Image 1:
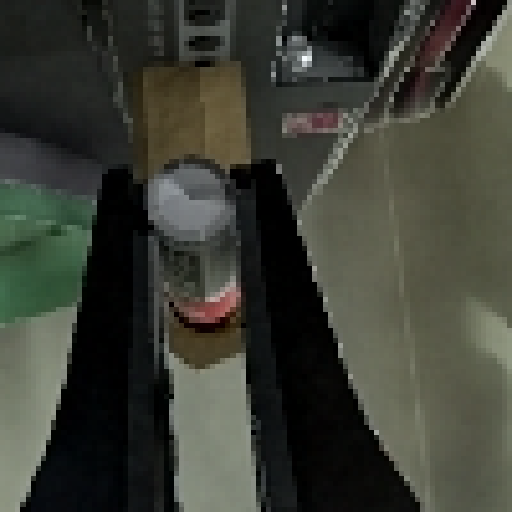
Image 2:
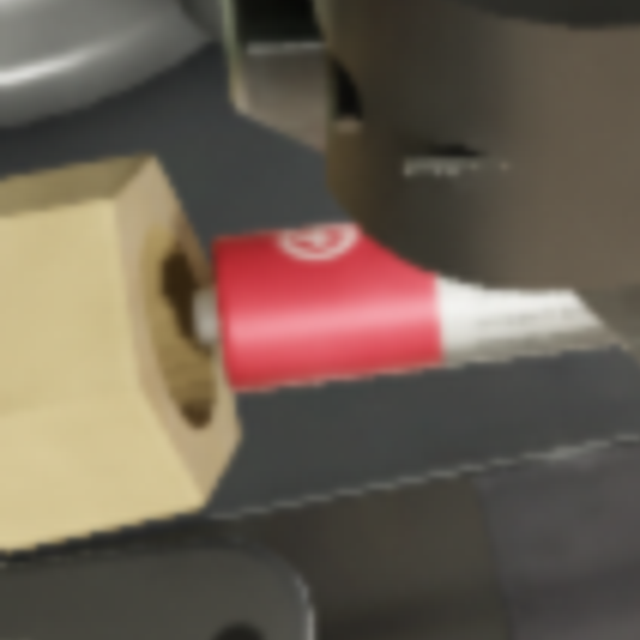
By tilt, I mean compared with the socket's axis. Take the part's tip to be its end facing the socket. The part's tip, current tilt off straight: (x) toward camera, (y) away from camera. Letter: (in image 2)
x
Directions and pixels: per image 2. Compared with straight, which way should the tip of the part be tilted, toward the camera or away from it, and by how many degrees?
Away from the camera, 12°
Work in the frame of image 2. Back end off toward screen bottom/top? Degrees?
Toward screen bottom, 6°
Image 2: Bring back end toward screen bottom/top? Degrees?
Toward screen top, 6°
